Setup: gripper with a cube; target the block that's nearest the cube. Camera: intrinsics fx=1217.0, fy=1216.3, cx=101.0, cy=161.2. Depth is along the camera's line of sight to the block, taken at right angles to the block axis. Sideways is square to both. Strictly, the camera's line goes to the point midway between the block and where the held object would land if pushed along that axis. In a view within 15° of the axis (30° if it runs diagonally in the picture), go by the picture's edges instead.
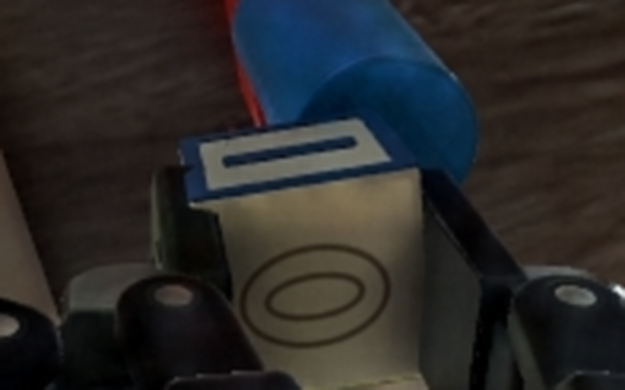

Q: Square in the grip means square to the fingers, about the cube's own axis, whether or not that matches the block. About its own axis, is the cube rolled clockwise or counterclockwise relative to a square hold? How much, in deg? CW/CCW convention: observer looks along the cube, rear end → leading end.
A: 9° counterclockwise

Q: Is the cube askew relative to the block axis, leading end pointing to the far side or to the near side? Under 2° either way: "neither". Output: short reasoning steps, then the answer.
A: If it were straight, the cube would be seen about 30° from end-on
It's seen about 22° from end-on
Its rear end leans 30 - 22 = 8° to the near side, so its leading end points to the far side
=> Far side

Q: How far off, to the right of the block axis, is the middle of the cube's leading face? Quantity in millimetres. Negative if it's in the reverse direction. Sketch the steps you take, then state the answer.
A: Leading end at (285, 218), block at (385, 148)
Gap along the axis ≈ 4.4 mm
Pushed straight on, it lands at (280, 205)
Its miss has a component of 119.0 px left
Scale that way ≈ 6.58 px/mm
Offset = 119.0 / 6.58 = 18.1 mm
=> -18.1
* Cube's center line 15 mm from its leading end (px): (302, 255)
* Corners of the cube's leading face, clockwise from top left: (177, 135), (374, 107), (389, 297), (201, 323)
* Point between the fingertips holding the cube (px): (292, 227)
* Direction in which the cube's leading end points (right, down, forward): [-0.02, -0.30, 0.95]
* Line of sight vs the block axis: 29°
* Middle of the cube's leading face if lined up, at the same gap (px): (392, 161)
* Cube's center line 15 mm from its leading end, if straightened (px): (305, 268)
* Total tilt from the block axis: 8°
